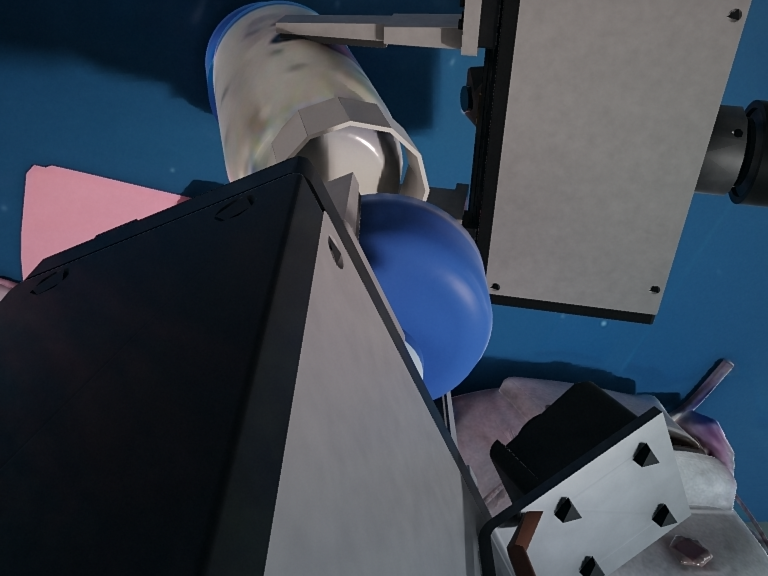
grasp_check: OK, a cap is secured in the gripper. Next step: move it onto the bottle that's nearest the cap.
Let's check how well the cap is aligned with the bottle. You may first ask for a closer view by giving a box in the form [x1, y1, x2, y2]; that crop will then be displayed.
[200, 70, 550, 420]
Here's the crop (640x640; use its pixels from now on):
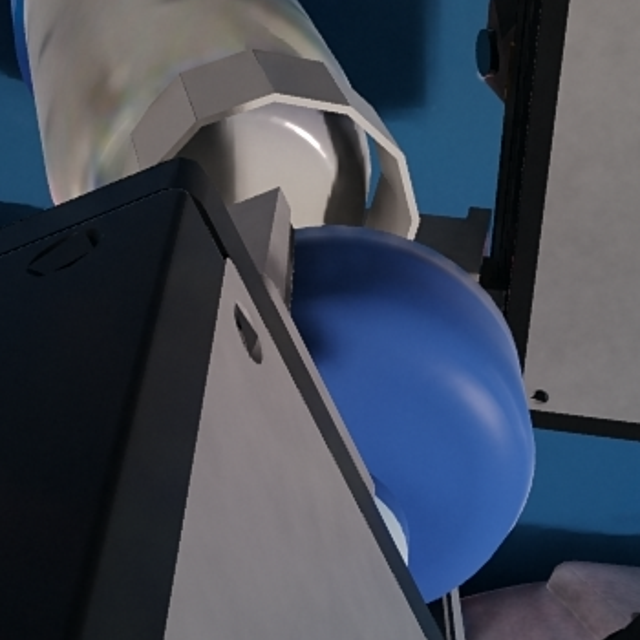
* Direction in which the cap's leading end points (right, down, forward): [0.03, -0.57, 0.82]

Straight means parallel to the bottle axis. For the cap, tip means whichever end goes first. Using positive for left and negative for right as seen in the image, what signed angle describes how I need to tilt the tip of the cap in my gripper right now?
14°

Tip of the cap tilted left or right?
Right

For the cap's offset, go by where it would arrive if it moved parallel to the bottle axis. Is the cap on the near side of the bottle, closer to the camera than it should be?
No
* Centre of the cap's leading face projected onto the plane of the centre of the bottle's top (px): (288, 273)
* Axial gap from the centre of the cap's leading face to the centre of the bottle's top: 39 mm
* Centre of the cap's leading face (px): (336, 389)

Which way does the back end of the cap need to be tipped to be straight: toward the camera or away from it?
The back end needs to be tipped away from the camera.

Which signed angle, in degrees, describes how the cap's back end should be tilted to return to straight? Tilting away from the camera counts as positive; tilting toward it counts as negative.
+6°
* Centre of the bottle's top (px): (277, 235)
